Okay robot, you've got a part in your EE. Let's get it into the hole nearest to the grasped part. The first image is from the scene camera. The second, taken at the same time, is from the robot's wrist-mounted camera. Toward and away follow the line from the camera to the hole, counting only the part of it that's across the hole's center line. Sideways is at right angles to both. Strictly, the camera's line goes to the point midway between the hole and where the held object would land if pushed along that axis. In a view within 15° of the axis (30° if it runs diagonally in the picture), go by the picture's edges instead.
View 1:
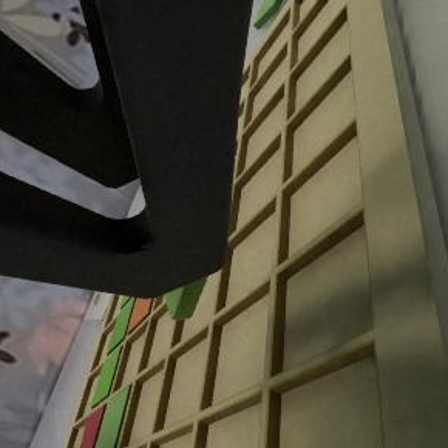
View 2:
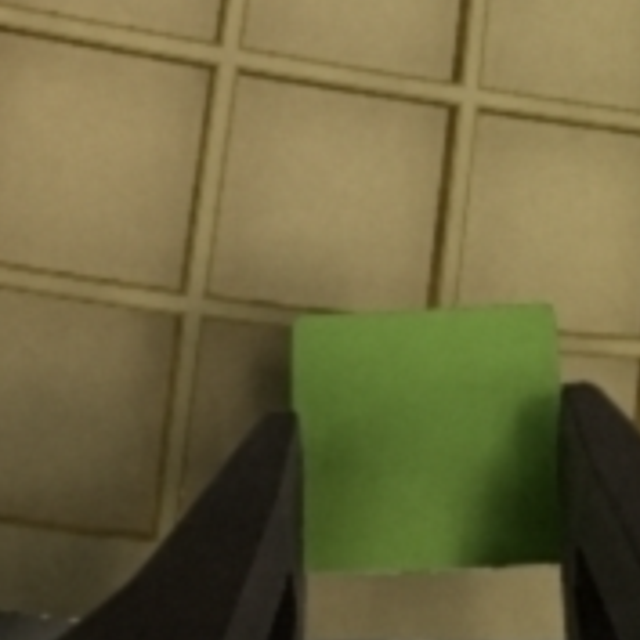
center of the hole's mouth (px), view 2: (306, 443)
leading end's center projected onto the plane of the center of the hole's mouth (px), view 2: (352, 407)
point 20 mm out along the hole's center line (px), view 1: (230, 249)
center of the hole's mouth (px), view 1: (314, 295)
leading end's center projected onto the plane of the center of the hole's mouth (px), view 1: (299, 287)
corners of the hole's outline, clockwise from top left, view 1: (276, 274), (362, 209), (371, 327), (270, 376)

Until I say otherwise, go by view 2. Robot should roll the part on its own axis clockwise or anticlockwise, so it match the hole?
clockwise
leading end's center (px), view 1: (188, 225)
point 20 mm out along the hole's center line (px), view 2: (355, 475)

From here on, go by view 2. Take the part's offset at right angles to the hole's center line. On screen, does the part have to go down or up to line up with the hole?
Down

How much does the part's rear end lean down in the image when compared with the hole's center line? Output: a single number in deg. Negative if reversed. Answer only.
-17.0

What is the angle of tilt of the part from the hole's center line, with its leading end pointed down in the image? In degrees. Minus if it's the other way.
17.0

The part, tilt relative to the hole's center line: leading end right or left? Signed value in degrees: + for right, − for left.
21.6

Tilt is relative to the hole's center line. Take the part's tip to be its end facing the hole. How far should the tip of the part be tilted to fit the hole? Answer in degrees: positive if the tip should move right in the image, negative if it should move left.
-21.6°
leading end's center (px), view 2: (429, 443)
